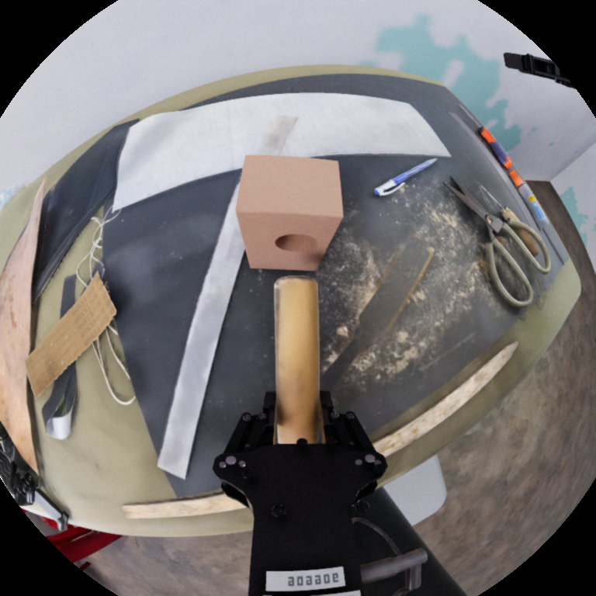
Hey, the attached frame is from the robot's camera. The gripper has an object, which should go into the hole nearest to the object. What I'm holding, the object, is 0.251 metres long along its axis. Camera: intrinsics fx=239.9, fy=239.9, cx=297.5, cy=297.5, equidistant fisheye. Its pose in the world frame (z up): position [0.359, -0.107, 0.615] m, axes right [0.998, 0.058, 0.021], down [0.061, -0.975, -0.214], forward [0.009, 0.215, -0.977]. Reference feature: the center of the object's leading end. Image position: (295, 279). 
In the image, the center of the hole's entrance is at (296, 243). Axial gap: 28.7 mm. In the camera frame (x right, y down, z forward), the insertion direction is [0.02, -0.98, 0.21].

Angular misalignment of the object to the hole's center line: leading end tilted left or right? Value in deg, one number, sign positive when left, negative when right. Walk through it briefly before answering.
Leading end at (295, 279)
50 mm back along its center line: (296, 348)
If it were straight, that would be at (294, 348)
The difference has a component of 1.7 px right
At about 1.42 px/mm, that's 1.7 / 1.42 = 1.2 mm
Its back end leans asin(1.2 / 50) = 1° that way, so its leading end points left
=> 1
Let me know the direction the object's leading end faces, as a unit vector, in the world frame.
[-0.07, 0.99, 0.08]
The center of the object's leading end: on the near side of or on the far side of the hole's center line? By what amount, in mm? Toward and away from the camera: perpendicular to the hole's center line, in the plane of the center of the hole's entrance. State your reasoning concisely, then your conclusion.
Leading end at (295, 279), hole at (296, 243)
Gap along the axis ≈ 28.7 mm
Pushed straight in, it lands at (296, 243)
Its miss has a component of 0.0 px to the near side
Scale that way ≈ 0.55 px/mm
Offset = 0.0 / 0.55 = 0.0 mm
=> 0.0 mm
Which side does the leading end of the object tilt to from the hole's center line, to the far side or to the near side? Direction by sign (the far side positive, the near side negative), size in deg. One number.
-4
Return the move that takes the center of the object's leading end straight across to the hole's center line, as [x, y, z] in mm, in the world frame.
[-0.1, 0.0, -0.1]
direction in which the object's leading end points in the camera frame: [-0.01, -0.99, 0.14]
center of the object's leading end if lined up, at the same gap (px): (295, 279)
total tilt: 5°
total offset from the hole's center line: 0.2 mm
